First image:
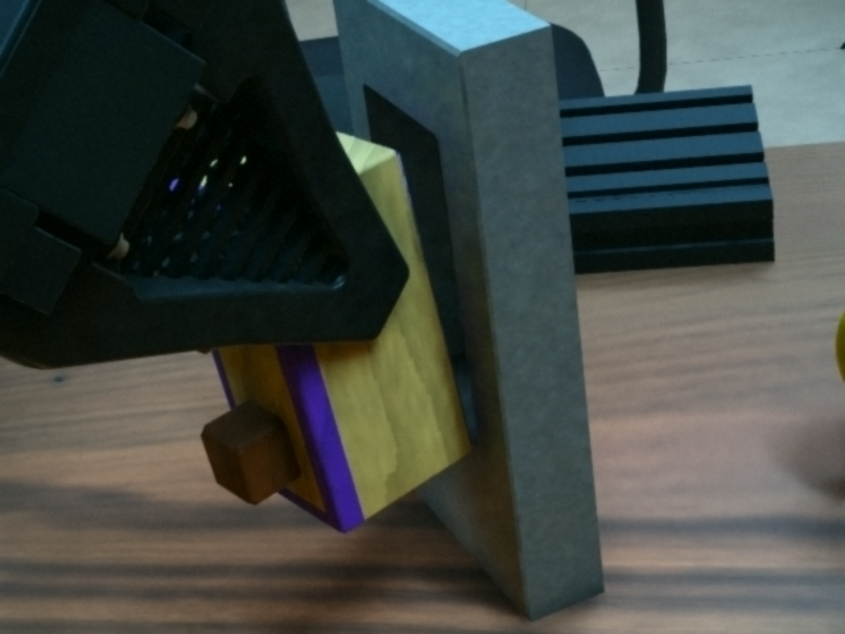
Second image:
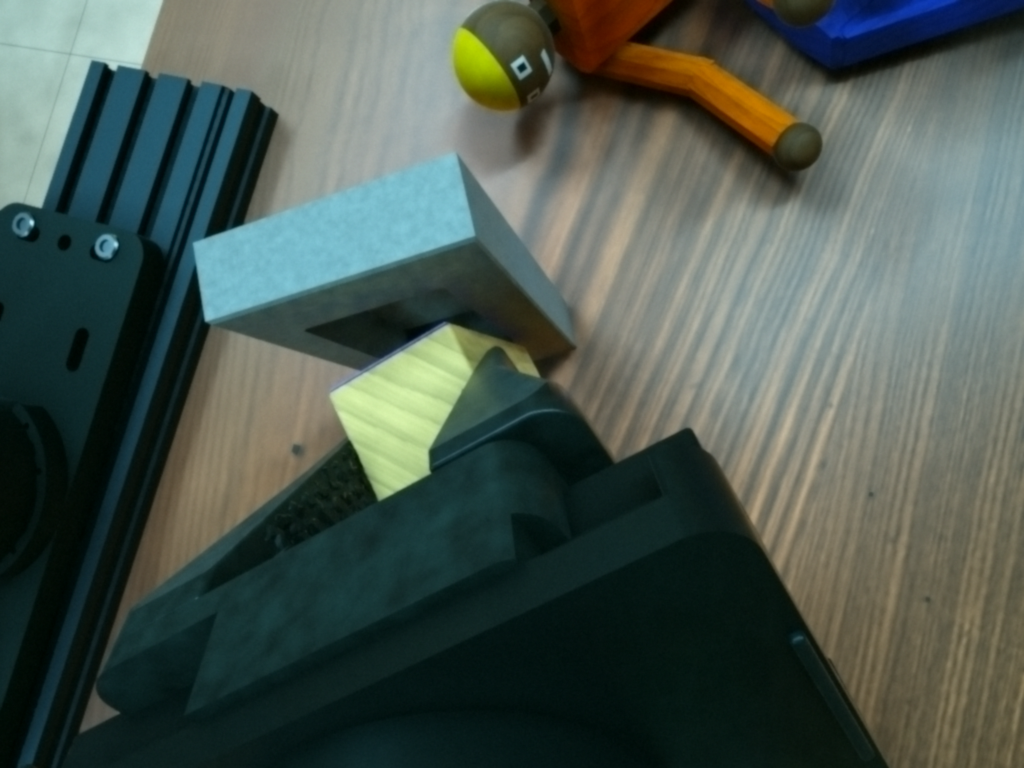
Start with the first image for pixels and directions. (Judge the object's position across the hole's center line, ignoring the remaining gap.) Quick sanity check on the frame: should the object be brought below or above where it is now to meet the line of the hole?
Above
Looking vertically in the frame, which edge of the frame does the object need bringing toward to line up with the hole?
The top edge
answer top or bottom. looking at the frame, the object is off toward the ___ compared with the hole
bottom
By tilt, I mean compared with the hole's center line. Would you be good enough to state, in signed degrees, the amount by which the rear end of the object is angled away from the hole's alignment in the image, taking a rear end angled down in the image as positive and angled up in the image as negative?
+10°
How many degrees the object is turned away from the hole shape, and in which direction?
3° counterclockwise
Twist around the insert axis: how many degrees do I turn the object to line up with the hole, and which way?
3°, clockwise
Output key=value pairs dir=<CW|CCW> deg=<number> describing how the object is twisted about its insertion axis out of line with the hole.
dir=CCW deg=3
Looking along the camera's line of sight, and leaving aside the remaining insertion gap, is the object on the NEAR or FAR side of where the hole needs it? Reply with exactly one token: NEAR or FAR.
NEAR
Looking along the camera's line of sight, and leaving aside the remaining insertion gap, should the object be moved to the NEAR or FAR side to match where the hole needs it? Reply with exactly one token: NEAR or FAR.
FAR
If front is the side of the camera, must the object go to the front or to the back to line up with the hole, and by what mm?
To the back, 1 mm.
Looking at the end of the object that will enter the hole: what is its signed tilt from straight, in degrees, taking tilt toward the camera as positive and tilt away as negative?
-10°
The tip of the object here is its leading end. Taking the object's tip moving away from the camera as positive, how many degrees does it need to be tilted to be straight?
-10°
